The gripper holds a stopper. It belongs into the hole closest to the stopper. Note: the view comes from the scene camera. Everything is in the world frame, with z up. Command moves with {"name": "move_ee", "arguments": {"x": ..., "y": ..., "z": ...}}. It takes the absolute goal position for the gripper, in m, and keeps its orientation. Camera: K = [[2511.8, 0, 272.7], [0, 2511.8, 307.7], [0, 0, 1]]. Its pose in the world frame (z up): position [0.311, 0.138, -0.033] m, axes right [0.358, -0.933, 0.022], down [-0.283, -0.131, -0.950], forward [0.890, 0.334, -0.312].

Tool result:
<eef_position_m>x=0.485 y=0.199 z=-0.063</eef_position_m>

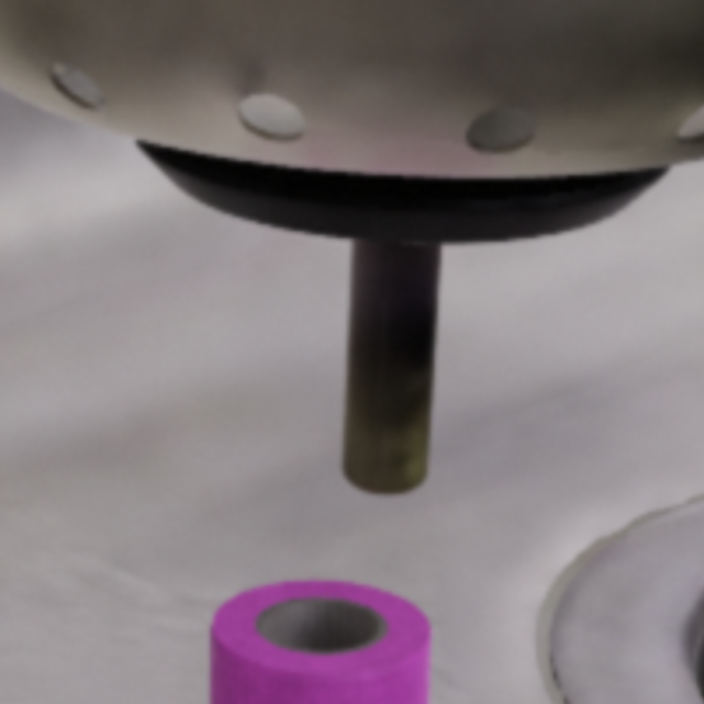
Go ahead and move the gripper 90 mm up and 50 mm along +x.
{"name": "move_ee", "arguments": {"x": 0.535, "y": 0.199, "z": 0.027}}
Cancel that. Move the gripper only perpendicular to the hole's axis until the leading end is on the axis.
{"name": "move_ee", "arguments": {"x": 0.479, "y": 0.202, "z": -0.063}}
